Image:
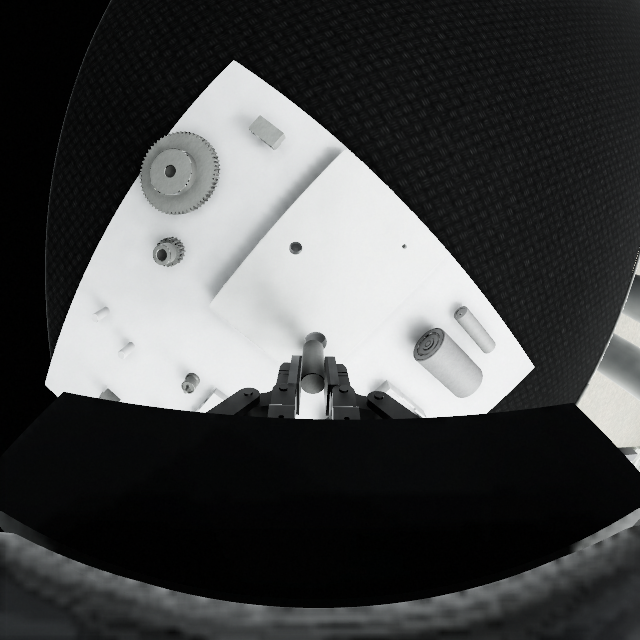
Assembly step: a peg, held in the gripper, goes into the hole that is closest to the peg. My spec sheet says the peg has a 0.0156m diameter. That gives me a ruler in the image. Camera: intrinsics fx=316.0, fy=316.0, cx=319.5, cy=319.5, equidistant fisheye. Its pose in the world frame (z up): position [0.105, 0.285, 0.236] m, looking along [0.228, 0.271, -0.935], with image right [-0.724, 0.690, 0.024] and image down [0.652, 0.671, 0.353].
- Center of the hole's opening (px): (315, 342)
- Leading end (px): (313, 348)
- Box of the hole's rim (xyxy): [304, 331, 326, 352]
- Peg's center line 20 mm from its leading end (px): (313, 361)
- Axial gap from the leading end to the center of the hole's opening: 0.9 mm

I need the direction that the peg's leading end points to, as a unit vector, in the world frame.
[-0.02, 0.00, -1.00]

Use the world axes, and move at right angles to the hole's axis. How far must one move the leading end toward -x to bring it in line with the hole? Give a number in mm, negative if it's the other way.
4.8

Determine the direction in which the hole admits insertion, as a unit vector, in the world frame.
[0.00, 0.00, -1.00]

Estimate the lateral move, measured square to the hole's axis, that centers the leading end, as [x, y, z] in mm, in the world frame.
[-4.8, -2.4, 0.0]

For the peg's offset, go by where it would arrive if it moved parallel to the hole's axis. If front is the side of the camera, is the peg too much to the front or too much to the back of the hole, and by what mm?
Too much to the back, 5.1 mm.

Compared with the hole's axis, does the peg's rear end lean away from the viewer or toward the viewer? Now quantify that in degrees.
1° away
